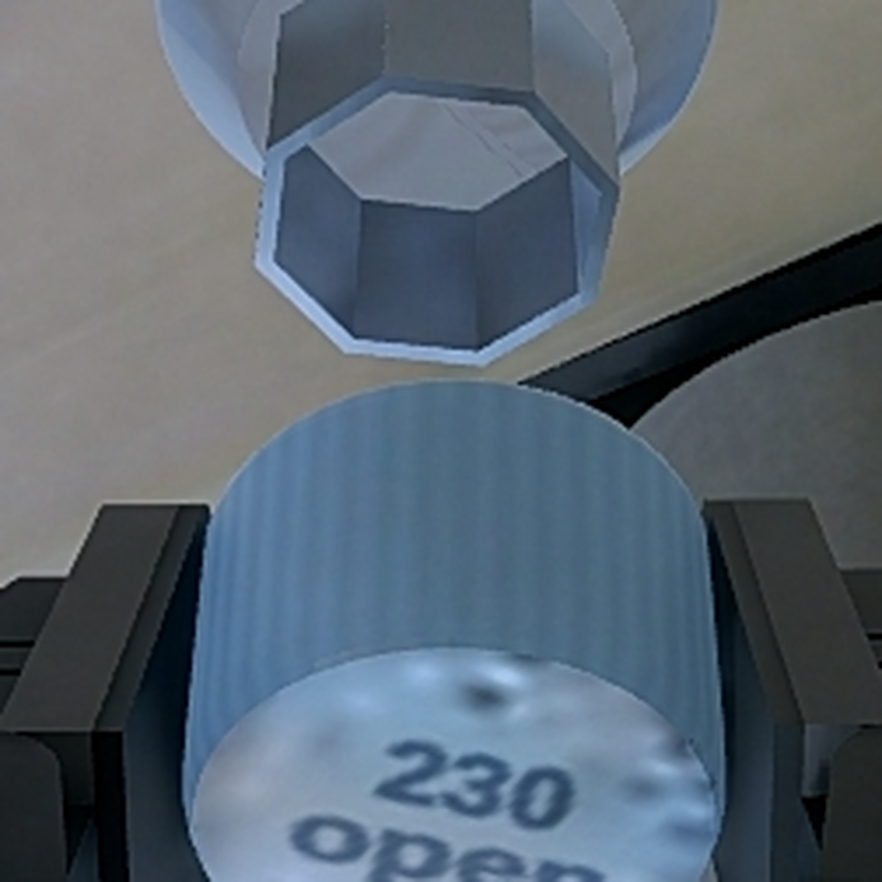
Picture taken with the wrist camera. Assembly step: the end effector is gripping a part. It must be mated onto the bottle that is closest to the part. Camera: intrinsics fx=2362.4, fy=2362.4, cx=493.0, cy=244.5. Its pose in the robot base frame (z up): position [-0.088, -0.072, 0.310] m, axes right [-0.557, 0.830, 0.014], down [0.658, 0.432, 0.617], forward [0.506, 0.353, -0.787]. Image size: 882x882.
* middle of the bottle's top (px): (435, 228)
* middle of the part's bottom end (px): (457, 565)
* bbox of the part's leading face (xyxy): [204, 372, 710, 735]
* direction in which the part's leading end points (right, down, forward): [0.00, -0.60, 0.80]
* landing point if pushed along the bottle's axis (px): (456, 280)
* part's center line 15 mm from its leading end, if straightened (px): (458, 740)
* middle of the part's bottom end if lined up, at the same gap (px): (433, 510)
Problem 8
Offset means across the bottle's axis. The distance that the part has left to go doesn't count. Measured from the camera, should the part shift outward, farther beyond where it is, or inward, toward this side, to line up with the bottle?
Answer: Inward
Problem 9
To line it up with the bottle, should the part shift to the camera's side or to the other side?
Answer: the camera's side
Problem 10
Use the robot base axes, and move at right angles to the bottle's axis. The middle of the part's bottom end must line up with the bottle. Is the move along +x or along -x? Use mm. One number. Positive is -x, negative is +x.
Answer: 3.4
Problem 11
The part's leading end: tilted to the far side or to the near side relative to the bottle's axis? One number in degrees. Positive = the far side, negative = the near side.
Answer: 1
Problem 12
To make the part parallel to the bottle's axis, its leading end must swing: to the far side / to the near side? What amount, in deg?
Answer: 1° to the near side
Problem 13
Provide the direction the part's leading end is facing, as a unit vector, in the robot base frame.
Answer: [0.01, 0.02, -1.00]
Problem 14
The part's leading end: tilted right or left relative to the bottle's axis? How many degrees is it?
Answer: 1° right
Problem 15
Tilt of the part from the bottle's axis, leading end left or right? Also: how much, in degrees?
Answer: 1° right
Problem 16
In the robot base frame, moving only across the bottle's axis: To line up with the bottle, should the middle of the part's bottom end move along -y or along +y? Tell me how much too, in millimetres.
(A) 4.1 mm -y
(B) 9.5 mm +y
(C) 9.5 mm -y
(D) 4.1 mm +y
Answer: A
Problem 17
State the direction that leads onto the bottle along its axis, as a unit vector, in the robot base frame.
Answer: [0.00, 0.00, -1.00]
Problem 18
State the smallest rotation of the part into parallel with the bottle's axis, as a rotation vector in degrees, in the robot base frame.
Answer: [-1, 1, 0]
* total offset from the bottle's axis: 5.3 mm
